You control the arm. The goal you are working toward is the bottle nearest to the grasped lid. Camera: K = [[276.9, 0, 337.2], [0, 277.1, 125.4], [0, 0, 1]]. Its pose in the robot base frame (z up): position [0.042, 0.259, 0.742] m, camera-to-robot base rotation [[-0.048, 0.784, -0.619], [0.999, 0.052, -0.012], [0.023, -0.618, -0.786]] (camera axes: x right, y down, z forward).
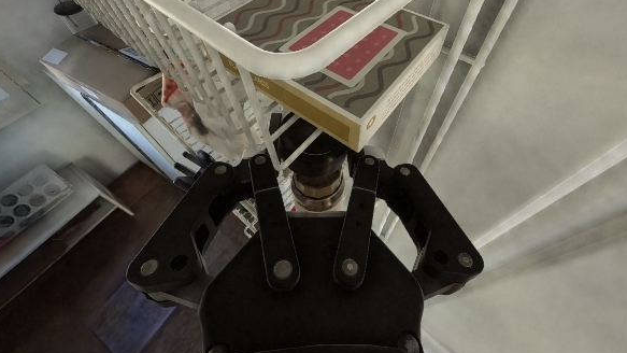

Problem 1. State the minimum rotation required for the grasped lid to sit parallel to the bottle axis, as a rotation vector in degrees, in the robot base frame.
[5, 0, 0]

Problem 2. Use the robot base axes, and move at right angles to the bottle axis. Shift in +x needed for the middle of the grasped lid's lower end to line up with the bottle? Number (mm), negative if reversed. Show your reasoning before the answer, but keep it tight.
Move right ≈ 1.5 mm, along [-0.16, 0.99, 0.00]
Move away from the camera ≈ 4.9 mm, along [-0.99, -0.16, 0.00]
x: 1.5 × -0.16 + 4.9 × -0.99 = -5.1 mm
Answer: -5.1

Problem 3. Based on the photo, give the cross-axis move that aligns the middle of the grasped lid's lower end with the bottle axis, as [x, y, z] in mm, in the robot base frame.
[-5.1, 0.6, 0.0]

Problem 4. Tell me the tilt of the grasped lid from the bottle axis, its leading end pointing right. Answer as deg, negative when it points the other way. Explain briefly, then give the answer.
Leading end at [313, 147]
10 mm back along its center line: [314, 139]
If it were straight, that would be at [313, 139]
The difference has a component of 1.2 px right
At about 1.58 px/mm, that's 1.2 / 1.58 = 0.8 mm
Its rear end leans asin(0.8 / 10) = 5° that way, so its leading end points left
Answer: -5

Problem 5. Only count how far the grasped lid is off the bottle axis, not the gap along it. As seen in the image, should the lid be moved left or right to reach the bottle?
Right

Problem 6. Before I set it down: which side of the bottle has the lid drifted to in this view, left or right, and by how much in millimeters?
Left, 1.5 millimeters

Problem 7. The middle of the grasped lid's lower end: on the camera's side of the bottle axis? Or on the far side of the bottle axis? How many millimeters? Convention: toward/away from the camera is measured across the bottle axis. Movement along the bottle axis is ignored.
4.9 mm to the camera's side

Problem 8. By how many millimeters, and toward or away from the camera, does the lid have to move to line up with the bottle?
4.9 mm away from the camera.

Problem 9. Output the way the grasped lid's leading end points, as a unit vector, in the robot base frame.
[0.00, -0.08, -1.00]

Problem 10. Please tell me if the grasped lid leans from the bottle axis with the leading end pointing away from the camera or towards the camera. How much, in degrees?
1 deg away

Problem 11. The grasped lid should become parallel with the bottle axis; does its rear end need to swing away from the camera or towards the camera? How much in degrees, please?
1 deg away

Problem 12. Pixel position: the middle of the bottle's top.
[317, 166]

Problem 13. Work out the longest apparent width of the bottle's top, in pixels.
50

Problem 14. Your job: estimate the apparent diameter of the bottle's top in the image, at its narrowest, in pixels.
43

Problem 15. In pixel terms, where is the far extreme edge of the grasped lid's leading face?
[311, 121]

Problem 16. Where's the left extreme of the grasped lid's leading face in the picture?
[279, 149]

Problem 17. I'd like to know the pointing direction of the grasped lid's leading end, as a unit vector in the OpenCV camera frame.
[-0.10, 0.61, 0.78]

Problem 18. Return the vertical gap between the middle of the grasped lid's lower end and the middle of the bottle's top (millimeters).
32.9

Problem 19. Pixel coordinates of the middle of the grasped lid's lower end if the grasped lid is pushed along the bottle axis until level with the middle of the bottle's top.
[315, 171]
